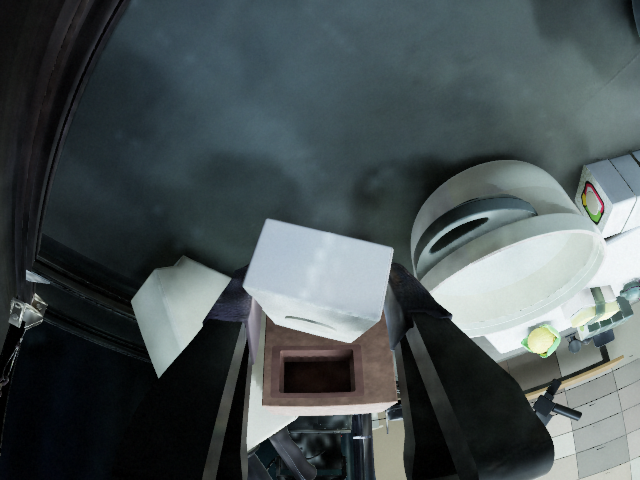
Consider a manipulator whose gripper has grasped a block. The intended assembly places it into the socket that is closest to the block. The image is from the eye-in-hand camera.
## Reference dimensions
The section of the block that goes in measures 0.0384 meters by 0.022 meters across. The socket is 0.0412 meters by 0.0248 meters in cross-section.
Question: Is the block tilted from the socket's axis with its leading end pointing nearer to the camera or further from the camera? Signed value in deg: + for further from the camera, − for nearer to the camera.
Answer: 14

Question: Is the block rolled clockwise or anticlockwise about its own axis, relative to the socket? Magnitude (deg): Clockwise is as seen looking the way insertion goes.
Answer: 15° clockwise

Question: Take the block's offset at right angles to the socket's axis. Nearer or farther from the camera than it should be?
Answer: farther

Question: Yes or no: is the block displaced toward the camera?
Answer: No

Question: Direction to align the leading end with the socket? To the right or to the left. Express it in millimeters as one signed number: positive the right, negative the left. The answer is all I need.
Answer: -1

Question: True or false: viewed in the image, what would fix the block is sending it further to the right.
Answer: False

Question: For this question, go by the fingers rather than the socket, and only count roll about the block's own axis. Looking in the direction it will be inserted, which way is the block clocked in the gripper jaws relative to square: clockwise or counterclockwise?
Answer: Clockwise

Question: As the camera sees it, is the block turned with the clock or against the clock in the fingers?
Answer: with
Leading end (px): (318, 312)
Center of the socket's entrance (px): (316, 371)
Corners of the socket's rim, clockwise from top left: (280, 350), (352, 349), (355, 391), (279, 392)
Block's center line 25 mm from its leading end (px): (318, 302)
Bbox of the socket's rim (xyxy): [279, 349, 355, 392]

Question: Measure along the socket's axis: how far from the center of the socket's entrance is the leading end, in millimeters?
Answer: Can't tell exactly when looking along the axis: probably 25 to 44 mm. A side view would settle it.
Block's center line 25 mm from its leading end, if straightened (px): (317, 288)
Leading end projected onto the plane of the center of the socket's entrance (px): (318, 335)
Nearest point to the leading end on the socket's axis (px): (316, 355)
